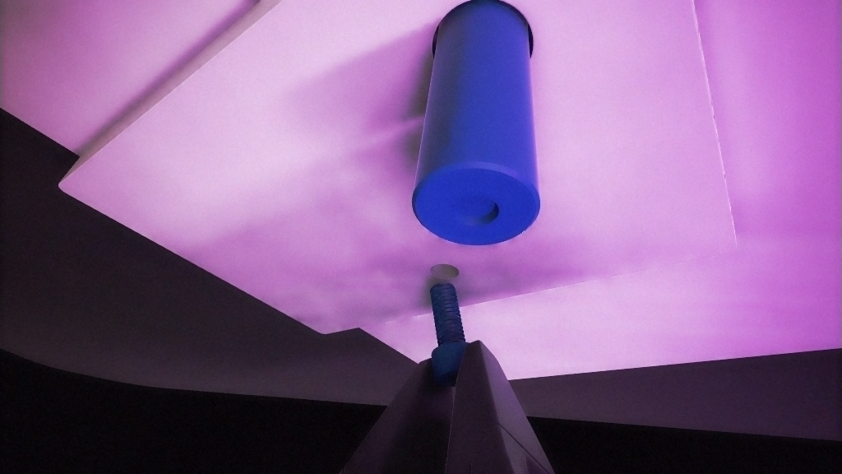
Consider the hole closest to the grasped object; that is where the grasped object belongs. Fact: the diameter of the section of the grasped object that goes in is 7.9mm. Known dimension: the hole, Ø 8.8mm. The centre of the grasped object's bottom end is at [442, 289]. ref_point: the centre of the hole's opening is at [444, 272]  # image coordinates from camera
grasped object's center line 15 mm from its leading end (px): [450, 334]
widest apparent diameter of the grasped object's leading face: 26 px
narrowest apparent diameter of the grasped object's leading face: 13 px
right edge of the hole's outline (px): [458, 273]
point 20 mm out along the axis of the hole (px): [438, 332]
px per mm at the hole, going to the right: 3.2
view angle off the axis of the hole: 58.7 deg
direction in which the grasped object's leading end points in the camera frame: [-0.12, -0.78, 0.62]
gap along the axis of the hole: 5.1 mm
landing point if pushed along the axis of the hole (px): [443, 275]
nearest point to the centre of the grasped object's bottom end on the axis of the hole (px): [443, 286]
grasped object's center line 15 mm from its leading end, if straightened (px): [438, 335]
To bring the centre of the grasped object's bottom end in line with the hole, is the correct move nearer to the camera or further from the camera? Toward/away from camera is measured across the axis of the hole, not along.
nearer
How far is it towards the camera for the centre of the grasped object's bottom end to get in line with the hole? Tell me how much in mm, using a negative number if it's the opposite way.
1.7
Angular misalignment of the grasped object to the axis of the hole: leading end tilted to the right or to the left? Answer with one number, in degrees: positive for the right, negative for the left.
-12.8
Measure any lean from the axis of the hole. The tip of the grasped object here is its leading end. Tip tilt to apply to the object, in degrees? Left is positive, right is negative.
-12.8°
